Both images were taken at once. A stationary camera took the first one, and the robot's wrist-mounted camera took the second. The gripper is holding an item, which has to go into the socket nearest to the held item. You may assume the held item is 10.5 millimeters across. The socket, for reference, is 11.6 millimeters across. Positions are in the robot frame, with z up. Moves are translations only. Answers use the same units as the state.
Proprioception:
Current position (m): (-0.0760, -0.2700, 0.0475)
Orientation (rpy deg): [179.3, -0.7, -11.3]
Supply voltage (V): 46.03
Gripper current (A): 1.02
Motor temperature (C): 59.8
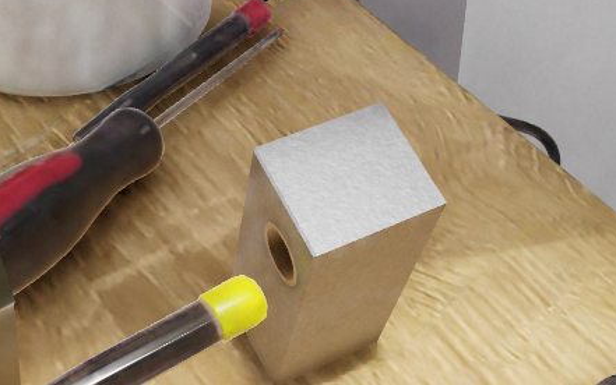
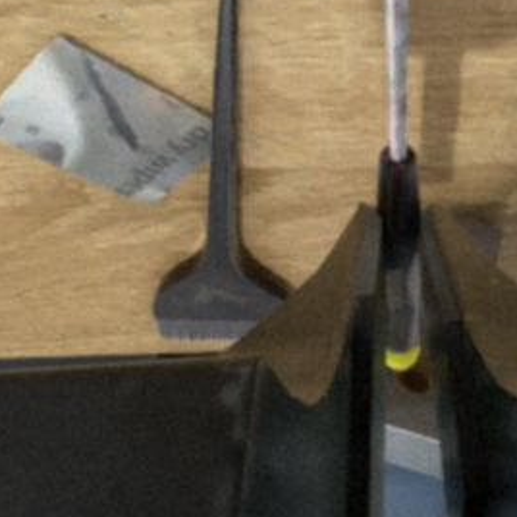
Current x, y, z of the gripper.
(-0.0760, -0.2700, 0.0475)
